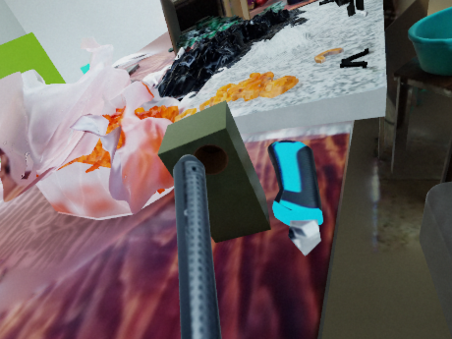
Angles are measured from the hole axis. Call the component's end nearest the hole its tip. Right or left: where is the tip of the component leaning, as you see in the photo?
left
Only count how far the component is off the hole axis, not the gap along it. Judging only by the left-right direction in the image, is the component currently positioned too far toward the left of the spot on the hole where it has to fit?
Yes
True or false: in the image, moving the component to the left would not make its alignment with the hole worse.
False
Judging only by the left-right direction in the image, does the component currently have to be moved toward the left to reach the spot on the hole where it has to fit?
No
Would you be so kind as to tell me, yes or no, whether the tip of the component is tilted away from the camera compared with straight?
No
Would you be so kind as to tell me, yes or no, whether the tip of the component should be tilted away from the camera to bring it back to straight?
Yes
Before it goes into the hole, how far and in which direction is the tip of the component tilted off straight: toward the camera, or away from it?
5° toward the camera
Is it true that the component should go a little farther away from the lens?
No
